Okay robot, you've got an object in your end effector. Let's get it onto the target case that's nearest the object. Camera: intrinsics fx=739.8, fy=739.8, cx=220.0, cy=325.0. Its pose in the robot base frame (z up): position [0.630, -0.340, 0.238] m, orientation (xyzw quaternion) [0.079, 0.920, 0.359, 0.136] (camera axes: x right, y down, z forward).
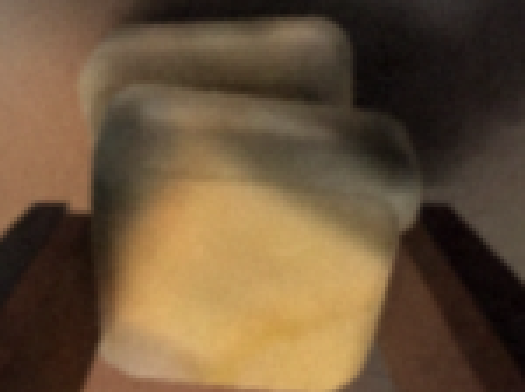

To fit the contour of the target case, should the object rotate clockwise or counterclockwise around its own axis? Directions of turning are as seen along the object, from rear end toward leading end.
counterclockwise
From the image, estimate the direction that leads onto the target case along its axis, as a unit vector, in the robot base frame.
[0.00, 0.00, -1.00]
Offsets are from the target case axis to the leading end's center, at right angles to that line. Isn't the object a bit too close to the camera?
Yes
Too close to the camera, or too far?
Too close.
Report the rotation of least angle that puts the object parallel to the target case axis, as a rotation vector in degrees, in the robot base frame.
[1, 10, 0]
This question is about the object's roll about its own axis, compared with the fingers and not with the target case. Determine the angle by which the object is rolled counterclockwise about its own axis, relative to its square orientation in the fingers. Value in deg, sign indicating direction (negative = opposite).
-6.9
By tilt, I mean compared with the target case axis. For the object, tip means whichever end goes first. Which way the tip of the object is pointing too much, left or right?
It points too much to the left.
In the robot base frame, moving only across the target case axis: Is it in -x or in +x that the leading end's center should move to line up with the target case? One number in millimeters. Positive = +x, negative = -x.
5.2
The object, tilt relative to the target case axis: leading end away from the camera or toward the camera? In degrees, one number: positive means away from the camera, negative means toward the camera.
3.7
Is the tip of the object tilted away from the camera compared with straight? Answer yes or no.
yes
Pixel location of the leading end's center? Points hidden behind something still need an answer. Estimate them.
(242, 224)
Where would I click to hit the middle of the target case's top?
(212, 191)
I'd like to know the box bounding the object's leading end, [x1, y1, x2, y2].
[102, 74, 420, 338]
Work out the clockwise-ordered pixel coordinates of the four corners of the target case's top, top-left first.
(75, 82), (327, 76), (331, 285), (126, 278)
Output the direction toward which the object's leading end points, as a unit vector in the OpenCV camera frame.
[0.02, -0.68, 0.73]
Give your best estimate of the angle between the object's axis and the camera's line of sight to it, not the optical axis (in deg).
35.0
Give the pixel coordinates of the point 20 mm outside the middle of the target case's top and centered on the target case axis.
(176, 292)
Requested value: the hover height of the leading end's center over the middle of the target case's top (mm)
7.4
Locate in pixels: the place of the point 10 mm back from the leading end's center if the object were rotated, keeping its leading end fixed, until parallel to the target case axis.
(227, 277)
